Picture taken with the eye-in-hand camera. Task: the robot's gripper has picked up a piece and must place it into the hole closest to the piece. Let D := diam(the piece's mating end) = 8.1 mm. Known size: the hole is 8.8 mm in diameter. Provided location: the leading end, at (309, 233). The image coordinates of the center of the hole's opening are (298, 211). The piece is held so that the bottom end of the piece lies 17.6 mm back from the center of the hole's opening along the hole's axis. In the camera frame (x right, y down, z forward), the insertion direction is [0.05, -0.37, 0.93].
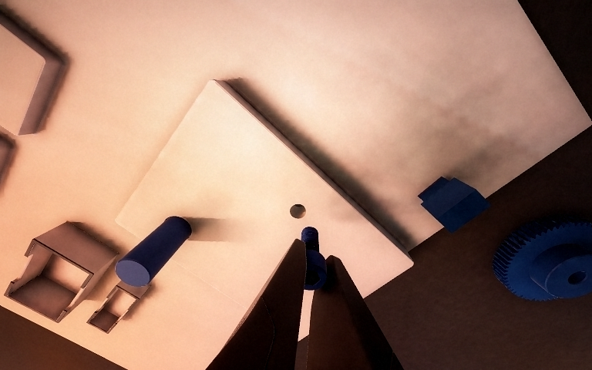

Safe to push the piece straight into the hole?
No. Move the piece 6.4 mm left and 1.8 mm towards the camera. Then slide it straight in.
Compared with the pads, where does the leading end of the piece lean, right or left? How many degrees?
1.4° right
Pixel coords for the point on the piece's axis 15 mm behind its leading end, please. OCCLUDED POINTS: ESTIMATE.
(309, 253)
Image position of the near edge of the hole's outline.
(298, 204)
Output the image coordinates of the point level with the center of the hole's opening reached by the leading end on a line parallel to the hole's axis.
(309, 214)
